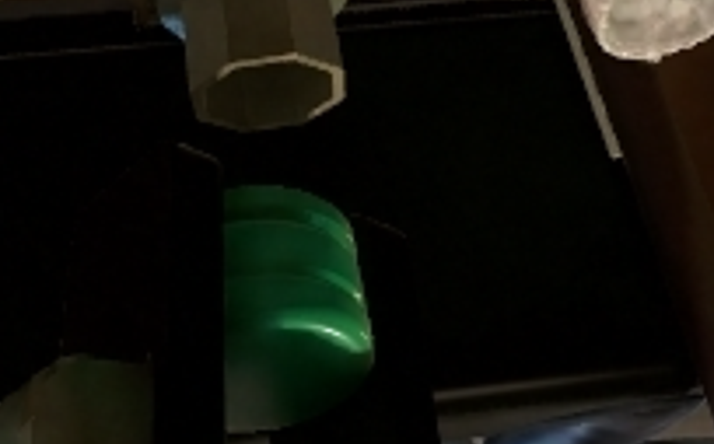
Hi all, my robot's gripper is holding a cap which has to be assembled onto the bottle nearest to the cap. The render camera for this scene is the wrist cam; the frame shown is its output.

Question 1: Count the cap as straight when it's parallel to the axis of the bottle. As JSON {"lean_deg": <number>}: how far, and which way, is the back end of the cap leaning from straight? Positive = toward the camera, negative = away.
{"lean_deg": 14}
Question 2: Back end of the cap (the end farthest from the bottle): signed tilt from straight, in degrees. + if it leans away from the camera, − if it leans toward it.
-14°
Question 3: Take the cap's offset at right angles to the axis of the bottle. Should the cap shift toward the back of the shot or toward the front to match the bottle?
Toward the front
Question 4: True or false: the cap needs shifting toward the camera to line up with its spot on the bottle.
True
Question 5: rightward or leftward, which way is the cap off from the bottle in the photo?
leftward
